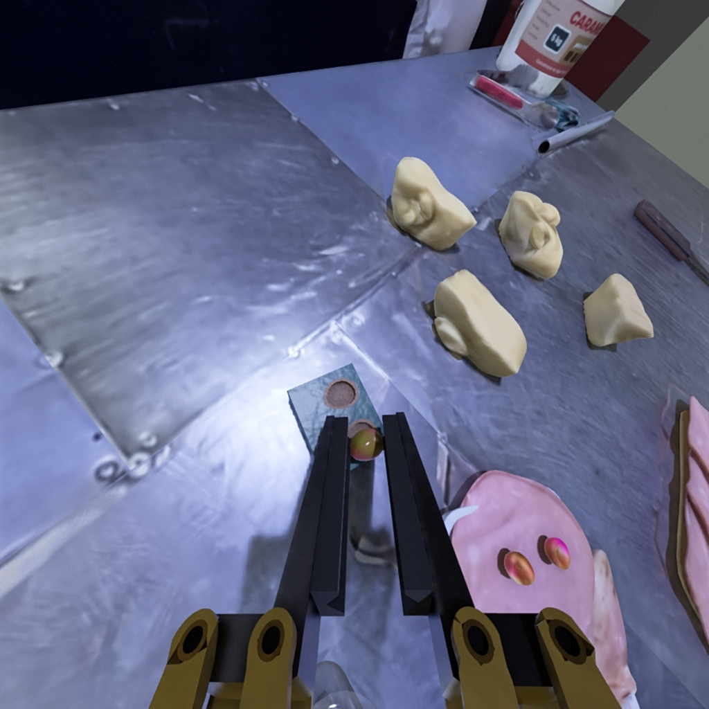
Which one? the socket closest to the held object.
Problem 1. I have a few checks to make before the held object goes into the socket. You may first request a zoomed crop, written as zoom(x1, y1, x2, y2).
zoom(300, 390, 400, 490)
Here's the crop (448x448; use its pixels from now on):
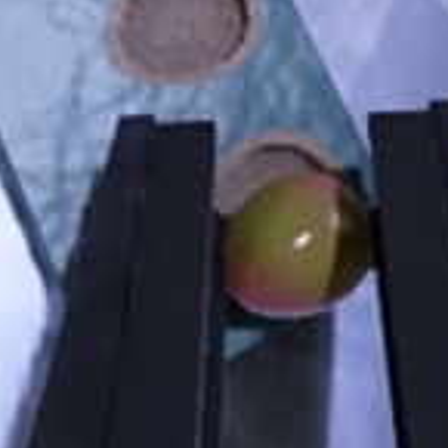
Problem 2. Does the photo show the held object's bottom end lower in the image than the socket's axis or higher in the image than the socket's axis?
Lower
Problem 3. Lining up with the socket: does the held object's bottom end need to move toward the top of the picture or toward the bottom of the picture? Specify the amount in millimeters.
4.5 mm up
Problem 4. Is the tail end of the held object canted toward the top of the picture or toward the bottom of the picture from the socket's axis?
Up
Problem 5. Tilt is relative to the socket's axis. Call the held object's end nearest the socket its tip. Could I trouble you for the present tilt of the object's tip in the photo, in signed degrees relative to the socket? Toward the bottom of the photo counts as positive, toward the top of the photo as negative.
+13°
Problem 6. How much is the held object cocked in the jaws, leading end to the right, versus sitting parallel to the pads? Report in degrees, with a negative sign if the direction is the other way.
-15
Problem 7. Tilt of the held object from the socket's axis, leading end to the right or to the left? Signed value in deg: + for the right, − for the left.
2
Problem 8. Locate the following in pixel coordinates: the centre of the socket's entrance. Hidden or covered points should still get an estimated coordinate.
(274, 211)
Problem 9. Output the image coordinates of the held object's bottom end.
(293, 250)
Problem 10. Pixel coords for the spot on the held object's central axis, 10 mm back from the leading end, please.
(312, 233)
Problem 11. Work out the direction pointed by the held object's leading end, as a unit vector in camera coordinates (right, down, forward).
[-0.19, 0.54, 0.82]
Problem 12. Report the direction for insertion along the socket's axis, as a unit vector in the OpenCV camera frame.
[-0.23, 0.34, 0.91]
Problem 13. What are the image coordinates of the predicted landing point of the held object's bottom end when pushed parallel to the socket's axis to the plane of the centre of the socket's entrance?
(248, 242)
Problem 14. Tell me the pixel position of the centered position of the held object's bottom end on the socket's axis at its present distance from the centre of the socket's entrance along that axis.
(324, 212)
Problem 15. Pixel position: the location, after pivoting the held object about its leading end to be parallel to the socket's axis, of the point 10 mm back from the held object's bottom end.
(316, 253)
